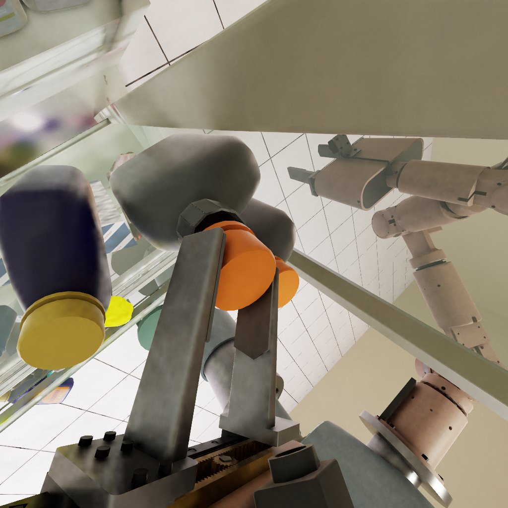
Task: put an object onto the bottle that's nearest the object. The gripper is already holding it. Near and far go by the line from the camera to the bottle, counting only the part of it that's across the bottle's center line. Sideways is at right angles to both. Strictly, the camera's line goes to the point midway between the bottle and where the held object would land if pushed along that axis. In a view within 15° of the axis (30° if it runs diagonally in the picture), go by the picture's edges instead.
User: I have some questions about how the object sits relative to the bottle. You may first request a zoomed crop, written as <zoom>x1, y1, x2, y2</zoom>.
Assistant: <zoom>150, 170, 310, 330</zoom>
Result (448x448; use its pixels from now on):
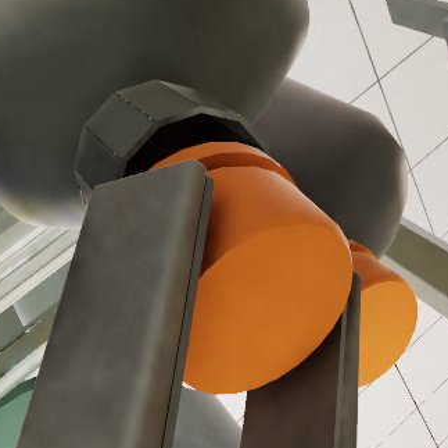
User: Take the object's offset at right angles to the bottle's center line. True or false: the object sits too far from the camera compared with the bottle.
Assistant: True
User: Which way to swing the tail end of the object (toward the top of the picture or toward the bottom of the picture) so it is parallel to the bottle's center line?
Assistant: up
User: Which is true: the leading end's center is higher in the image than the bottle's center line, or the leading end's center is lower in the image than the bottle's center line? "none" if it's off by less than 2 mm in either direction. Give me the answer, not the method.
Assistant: lower
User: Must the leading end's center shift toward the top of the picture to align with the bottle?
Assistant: yes
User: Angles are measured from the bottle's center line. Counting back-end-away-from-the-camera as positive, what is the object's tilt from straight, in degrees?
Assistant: 6 degrees
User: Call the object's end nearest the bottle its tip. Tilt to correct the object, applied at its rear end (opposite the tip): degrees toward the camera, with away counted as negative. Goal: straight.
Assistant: 6°
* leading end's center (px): (203,236)
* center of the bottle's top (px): (197,196)
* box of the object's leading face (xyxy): [100, 141, 290, 320]
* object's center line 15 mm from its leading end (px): (235,275)
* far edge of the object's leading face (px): (256,279)
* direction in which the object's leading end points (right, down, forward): [-0.53, -0.52, 0.67]
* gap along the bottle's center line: 5.2 mm
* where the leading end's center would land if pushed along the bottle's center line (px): (192,227)
